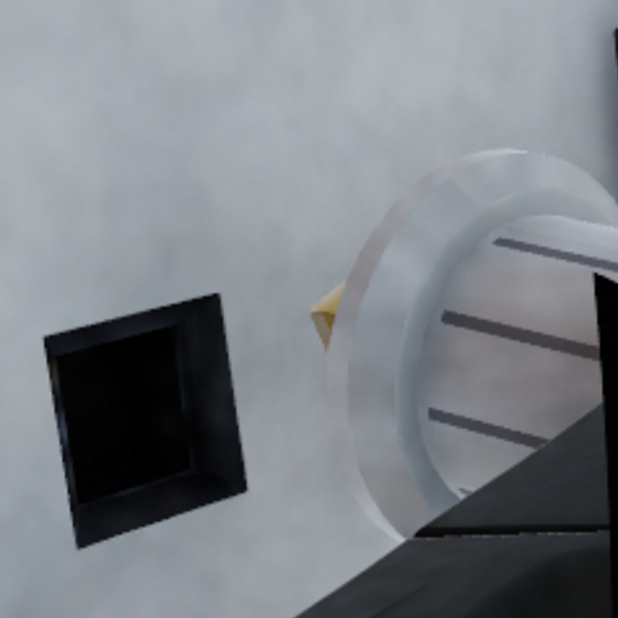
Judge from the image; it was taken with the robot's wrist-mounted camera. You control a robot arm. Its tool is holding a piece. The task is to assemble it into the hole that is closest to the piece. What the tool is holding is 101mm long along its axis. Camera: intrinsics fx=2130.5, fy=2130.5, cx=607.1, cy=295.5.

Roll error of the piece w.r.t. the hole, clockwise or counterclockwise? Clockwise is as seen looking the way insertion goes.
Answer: counterclockwise
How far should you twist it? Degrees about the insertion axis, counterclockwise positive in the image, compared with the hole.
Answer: -23
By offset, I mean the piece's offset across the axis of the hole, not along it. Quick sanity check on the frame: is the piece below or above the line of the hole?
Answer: Above
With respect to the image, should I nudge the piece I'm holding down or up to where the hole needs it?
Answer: down
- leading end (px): (360, 322)
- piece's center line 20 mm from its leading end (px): (564, 373)
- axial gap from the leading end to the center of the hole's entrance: 14.8 mm
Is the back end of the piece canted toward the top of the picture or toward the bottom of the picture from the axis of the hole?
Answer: down
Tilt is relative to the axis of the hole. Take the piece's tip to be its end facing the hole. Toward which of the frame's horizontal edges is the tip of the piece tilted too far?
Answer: Toward the top edge
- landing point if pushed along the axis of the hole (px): (228, 313)
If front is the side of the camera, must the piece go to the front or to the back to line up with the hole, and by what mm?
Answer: To the front, 5.9 mm.
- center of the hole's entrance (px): (150, 417)
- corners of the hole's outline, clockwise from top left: (50, 342), (216, 299), (243, 487), (82, 542)
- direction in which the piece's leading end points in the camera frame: [-0.72, -0.15, 0.68]
